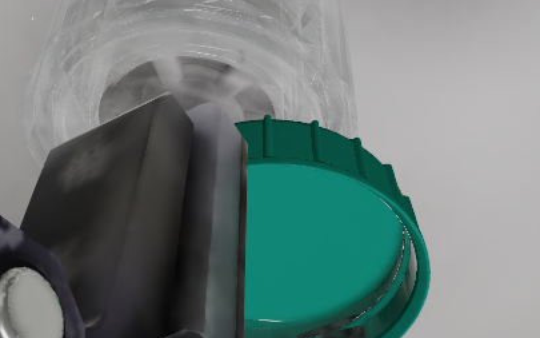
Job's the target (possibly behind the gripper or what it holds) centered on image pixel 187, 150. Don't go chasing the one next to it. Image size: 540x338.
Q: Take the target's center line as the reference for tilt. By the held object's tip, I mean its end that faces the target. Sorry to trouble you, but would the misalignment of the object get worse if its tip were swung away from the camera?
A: Yes
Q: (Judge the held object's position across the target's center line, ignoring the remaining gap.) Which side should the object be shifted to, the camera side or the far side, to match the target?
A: The camera side, 9.5 mm.
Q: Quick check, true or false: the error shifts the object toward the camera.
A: False
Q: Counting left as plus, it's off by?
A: -11.9 mm
